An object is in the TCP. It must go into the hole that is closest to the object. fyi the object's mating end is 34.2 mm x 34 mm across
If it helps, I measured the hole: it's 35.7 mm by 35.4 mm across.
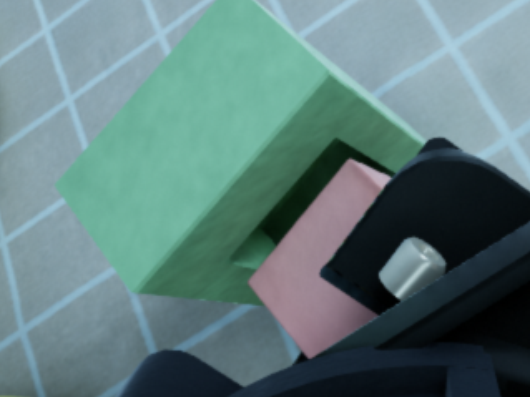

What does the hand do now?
Roll the object 3 degrees clockwise, as seen from its rear end. Move the object 1.7 mm to the far side. Then slide it straight in.
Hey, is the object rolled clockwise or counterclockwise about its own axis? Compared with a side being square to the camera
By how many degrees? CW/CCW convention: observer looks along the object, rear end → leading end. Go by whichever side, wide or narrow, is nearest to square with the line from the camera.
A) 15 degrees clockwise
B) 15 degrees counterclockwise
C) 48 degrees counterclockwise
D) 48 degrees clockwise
B
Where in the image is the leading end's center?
(336, 230)
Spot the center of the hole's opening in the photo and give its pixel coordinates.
(318, 214)
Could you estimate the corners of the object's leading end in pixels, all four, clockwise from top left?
(348, 156), (413, 186), (325, 290), (244, 282)
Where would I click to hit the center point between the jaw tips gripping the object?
(398, 280)
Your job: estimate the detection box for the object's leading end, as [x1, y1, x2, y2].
[244, 156, 413, 290]
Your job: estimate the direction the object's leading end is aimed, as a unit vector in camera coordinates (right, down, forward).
[-0.67, -0.59, 0.46]
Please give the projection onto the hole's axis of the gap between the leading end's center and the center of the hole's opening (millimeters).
6.8
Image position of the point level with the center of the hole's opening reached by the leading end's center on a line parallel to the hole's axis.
(317, 210)
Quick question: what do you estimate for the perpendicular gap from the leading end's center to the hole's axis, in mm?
1.8
